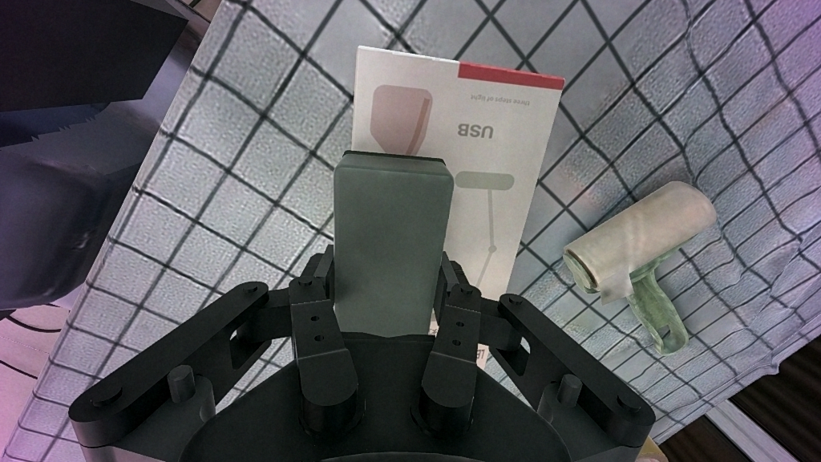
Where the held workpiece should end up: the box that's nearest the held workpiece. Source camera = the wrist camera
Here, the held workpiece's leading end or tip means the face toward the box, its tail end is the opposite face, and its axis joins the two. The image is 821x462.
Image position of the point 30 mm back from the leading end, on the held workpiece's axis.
[386, 287]
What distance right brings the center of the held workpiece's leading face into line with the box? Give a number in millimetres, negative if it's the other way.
+25.4
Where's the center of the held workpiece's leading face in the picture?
[386, 254]
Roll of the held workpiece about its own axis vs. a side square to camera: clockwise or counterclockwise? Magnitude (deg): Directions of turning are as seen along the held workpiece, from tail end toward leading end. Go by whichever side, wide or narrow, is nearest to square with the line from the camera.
clockwise, 3°
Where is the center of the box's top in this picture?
[435, 259]
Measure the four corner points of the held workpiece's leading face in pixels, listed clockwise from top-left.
[344, 149], [444, 158], [418, 331], [342, 328]
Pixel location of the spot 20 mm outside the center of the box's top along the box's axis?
[442, 278]
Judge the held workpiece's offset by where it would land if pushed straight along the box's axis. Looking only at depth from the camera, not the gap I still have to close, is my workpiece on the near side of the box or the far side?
It's on the near side.
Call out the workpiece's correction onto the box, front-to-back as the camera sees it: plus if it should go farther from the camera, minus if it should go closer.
+13.7 mm
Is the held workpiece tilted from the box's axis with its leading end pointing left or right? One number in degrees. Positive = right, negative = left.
+5
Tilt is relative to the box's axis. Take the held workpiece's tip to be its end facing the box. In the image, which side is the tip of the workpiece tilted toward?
Right
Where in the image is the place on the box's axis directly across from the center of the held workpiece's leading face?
[436, 262]
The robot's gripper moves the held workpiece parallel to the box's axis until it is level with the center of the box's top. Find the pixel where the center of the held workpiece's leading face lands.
[386, 251]
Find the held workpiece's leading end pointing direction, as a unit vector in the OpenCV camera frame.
[-0.05, -0.45, 0.89]
